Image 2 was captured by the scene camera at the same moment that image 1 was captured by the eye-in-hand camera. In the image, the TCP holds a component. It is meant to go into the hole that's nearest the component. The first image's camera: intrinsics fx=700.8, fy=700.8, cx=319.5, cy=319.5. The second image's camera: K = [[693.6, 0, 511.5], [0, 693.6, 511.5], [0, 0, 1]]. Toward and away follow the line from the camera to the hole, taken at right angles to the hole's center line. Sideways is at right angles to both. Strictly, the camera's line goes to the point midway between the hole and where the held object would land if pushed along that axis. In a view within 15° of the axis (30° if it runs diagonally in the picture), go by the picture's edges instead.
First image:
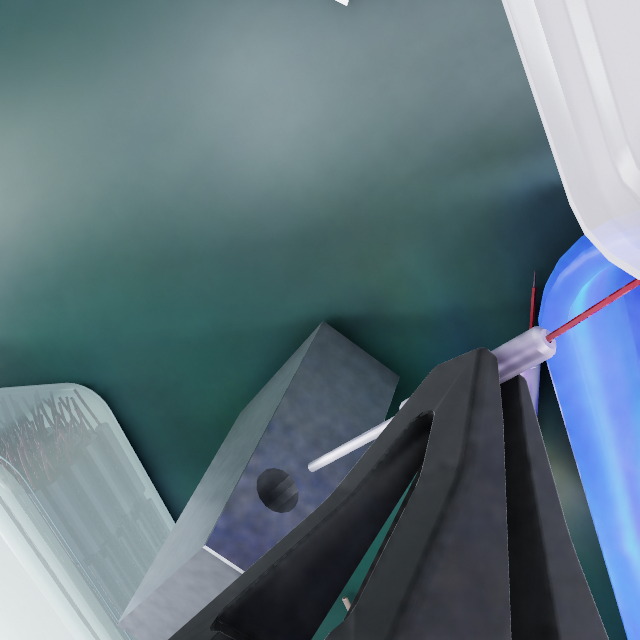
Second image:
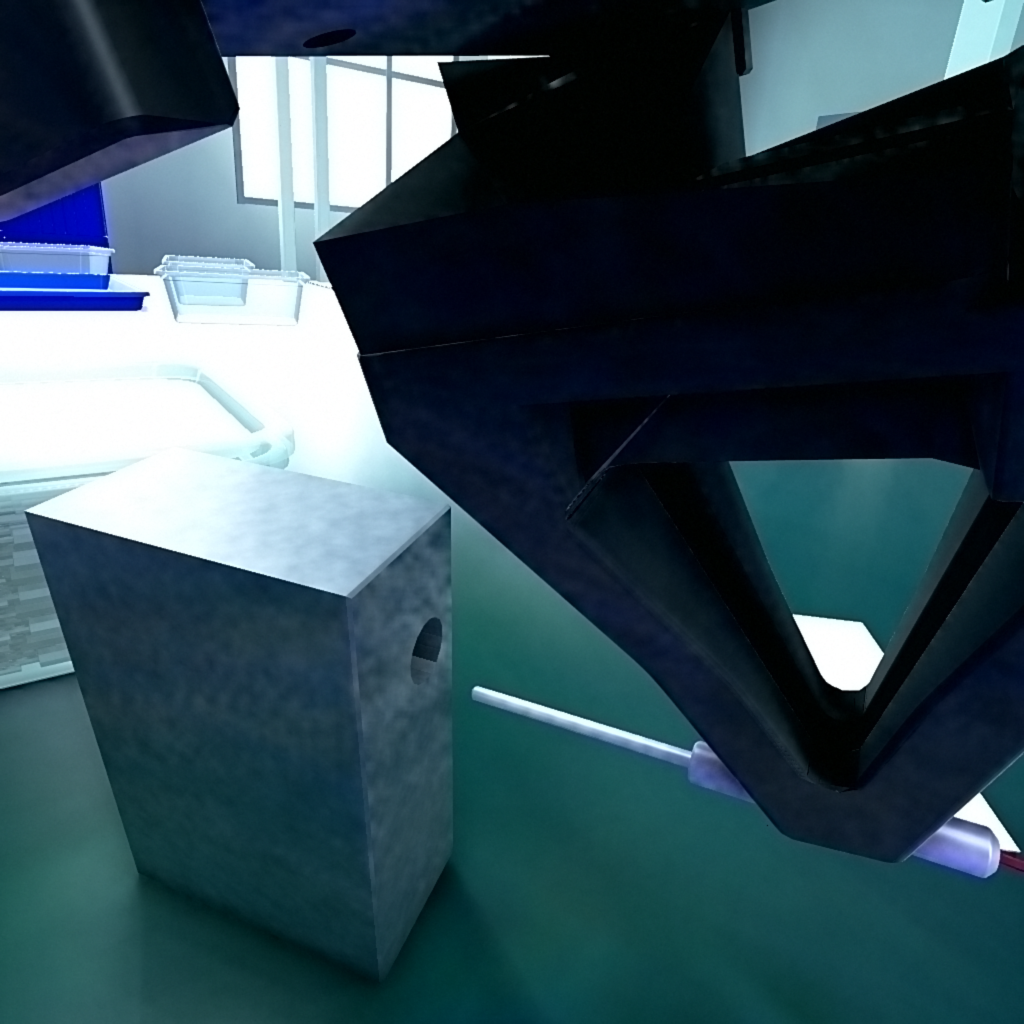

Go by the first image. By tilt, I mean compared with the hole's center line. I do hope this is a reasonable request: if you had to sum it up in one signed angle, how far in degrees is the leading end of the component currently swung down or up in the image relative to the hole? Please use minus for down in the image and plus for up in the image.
+8°

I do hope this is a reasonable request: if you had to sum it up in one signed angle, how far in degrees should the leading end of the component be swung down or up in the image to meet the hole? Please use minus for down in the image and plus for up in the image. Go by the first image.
-8°

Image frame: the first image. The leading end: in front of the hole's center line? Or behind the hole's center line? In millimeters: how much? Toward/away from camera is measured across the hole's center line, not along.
behind, 4.3 mm

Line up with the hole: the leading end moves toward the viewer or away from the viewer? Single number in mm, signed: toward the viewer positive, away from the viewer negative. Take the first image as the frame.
4.3

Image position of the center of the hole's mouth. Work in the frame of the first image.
(277, 490)

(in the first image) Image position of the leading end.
(310, 467)

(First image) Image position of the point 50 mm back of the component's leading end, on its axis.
(455, 388)

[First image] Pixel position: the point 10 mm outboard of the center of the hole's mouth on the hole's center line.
(297, 472)

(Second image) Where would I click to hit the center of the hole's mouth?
(427, 650)

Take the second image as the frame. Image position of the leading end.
(473, 692)

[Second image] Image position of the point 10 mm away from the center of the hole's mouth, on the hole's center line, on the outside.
(480, 665)

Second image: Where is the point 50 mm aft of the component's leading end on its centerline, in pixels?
(793, 793)

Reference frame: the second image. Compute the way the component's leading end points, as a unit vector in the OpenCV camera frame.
[-0.89, -0.16, 0.44]

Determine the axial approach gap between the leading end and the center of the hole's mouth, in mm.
9.8 mm

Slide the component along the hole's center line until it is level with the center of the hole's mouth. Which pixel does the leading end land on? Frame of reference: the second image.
(420, 676)

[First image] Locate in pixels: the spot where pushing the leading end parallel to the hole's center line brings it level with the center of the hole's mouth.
(291, 484)
